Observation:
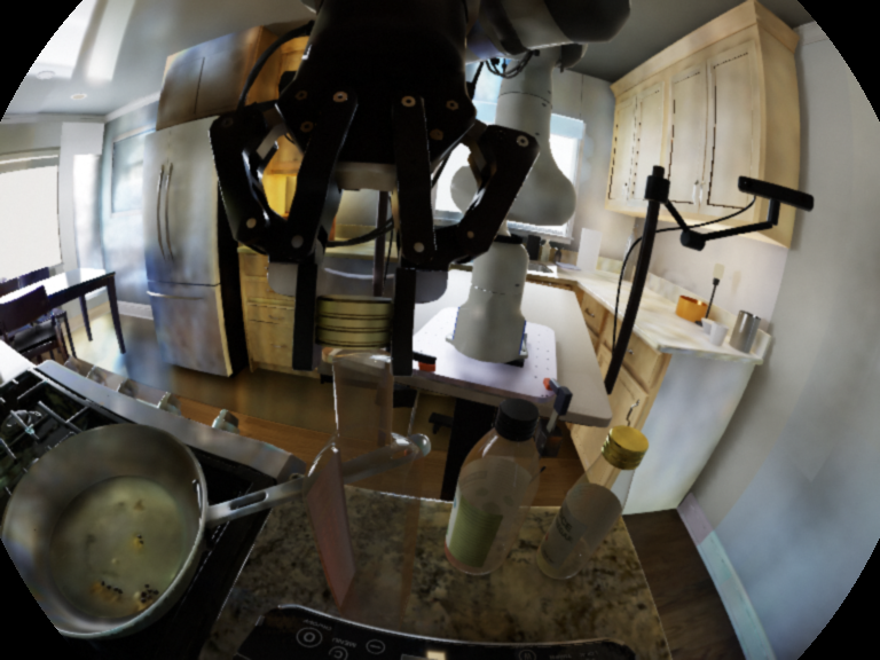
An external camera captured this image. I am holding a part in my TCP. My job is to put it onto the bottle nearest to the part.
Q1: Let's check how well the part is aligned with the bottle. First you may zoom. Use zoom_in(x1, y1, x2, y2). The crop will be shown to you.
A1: zoom_in(290, 250, 440, 400)
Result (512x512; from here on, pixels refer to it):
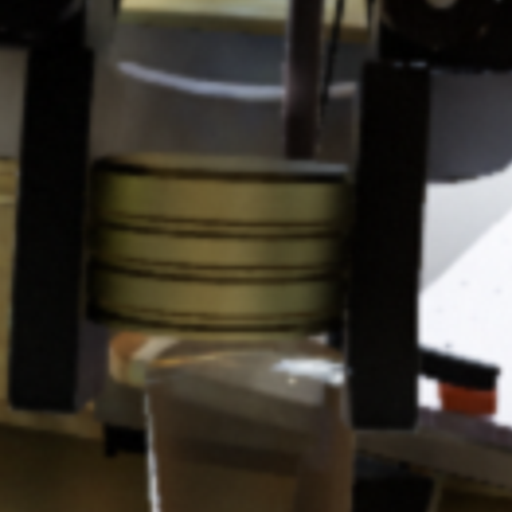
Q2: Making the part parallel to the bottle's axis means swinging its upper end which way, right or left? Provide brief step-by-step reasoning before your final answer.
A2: Bottom at (218, 313)
10 mm back along its center line: (221, 223)
If it were straight, that would be at (219, 228)
The difference has a component of 2.4 px right
At about 9.2 px/mm, that's 2.4 / 9.2 = 0.3 mm
Its upper end leans asin(0.3 / 10) = 2° that way, so its bottom points left
Answer: Left
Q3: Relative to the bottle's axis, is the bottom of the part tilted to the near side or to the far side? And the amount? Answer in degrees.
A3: Near side, 14°
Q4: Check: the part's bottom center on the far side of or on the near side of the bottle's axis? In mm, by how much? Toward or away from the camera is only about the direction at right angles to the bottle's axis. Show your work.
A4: Bottom at (218, 313), bottle at (250, 374)
Gap along the axis ≈ 9.1 mm
Pushed straight on, it lands at (218, 386)
Its miss has a component of 12.5 px to the near side
Scale that way ≈ 4.07 px/mm
Offset = 12.5 / 4.07 = 3.1 mm
Answer: Near side, 3.1 mm
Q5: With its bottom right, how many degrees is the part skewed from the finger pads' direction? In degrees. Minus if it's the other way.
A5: 0
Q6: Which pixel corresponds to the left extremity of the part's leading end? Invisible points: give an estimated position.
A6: (80, 308)
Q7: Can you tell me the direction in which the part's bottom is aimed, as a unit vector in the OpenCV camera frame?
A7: [-0.07, 0.99, 0.14]
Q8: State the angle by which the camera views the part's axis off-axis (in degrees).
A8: 79°
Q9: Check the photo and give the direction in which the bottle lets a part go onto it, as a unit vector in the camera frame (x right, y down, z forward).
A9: [-0.10, 0.92, 0.37]
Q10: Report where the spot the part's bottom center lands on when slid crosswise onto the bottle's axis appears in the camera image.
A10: (251, 302)
